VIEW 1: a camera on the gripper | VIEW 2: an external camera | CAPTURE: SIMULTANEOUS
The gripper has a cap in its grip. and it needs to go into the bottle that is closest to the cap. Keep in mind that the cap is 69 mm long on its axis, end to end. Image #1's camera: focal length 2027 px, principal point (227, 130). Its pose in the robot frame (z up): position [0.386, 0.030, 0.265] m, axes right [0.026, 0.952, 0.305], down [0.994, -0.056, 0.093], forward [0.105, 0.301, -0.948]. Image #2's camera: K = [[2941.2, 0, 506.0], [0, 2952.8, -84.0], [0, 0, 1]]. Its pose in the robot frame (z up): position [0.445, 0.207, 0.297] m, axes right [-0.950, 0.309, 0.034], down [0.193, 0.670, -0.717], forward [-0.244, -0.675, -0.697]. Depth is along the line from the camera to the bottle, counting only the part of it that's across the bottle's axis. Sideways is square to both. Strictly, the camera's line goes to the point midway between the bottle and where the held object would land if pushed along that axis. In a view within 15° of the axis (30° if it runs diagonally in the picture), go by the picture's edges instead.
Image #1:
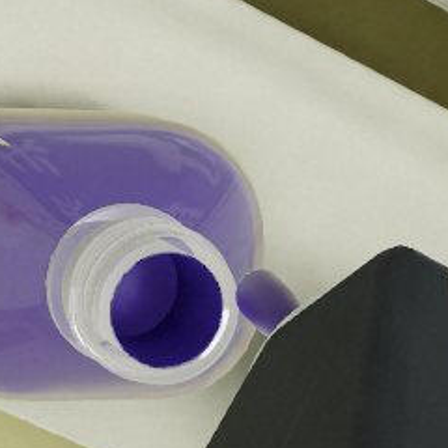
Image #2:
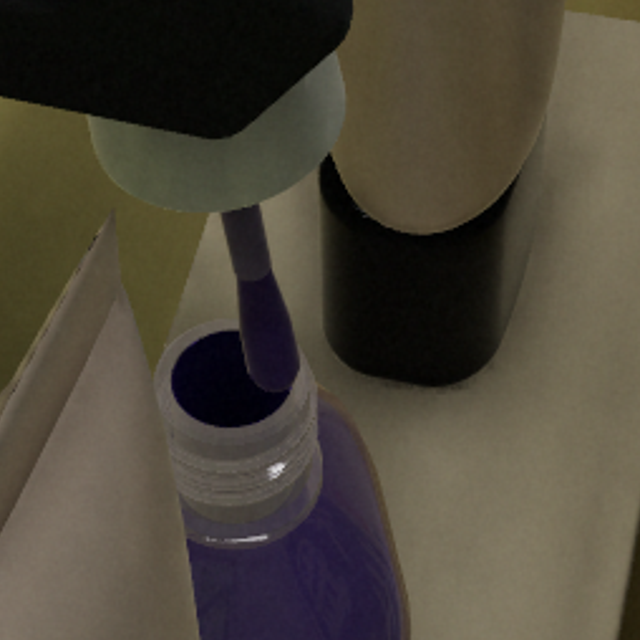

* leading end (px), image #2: (276, 377)
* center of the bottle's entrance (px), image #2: (232, 377)
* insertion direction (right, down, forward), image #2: [-0.03, 0.72, 0.70]
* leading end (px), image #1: (255, 289)
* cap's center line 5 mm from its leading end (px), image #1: (273, 307)
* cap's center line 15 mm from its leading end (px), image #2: (247, 243)
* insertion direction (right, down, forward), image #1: [-0.31, -0.09, 0.95]

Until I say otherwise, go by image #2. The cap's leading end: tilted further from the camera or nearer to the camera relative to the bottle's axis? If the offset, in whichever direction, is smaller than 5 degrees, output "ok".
ok
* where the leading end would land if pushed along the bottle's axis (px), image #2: (278, 425)

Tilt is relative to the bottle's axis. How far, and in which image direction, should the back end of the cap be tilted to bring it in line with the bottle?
7° to the right

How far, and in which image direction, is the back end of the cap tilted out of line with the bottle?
7° to the left
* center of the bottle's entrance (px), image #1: (167, 310)
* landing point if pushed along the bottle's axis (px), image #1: (231, 276)

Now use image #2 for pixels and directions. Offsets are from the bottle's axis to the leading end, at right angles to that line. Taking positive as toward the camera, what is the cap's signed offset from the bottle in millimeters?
+4.7 mm

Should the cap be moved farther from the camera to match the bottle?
Yes
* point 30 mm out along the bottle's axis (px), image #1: (296, 392)
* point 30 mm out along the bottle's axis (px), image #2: (218, 113)
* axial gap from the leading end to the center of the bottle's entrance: 6.0 mm

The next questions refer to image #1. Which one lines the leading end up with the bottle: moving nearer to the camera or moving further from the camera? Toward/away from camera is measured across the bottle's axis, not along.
nearer

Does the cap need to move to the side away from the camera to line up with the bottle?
No
